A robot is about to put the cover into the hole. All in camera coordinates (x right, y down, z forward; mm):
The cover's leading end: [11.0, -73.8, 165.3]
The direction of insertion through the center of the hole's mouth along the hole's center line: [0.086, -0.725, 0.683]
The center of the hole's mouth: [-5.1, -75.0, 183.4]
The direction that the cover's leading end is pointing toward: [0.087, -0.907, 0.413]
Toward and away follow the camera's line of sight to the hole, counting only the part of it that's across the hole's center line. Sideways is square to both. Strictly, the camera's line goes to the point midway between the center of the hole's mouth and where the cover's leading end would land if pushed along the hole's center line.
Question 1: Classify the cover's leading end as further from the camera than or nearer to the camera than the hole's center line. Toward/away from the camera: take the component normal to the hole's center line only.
Nearer
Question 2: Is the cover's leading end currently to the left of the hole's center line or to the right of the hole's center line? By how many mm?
Right, 15 mm
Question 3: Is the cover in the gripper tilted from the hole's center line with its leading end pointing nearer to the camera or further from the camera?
Nearer
